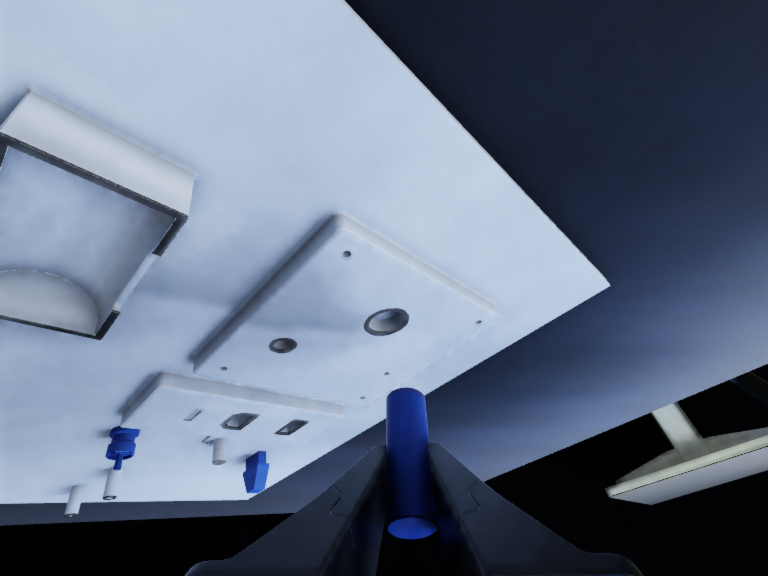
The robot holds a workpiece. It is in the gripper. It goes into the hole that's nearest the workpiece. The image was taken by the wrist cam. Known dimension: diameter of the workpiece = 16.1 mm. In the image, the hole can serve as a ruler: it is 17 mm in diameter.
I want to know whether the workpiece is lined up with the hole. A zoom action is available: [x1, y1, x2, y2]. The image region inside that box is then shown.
[210, 260, 510, 560]
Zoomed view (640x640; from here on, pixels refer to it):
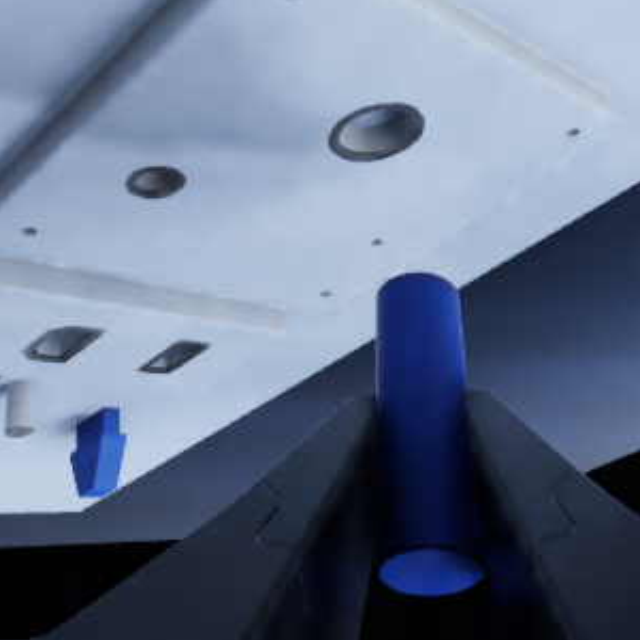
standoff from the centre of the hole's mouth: 37.7 mm
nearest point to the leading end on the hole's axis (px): (418, 292)
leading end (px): (417, 297)
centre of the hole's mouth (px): (376, 133)
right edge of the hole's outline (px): (414, 123)
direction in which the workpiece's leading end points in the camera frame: [0.00, -0.58, 0.81]
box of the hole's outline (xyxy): [339, 109, 414, 155]
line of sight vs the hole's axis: 57°
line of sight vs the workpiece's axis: 52°

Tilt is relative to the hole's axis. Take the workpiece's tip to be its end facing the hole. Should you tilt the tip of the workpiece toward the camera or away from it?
toward

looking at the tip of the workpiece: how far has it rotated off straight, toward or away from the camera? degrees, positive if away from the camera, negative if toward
+17°

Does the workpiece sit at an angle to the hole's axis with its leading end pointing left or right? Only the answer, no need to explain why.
right

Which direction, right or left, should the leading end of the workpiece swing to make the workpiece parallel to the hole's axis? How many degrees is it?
left, 9°
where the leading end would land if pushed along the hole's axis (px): (376, 138)

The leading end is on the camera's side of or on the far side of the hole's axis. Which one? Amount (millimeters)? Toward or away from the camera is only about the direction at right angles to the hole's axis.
far side, 2.1 mm

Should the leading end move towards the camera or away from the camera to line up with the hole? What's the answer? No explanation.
towards
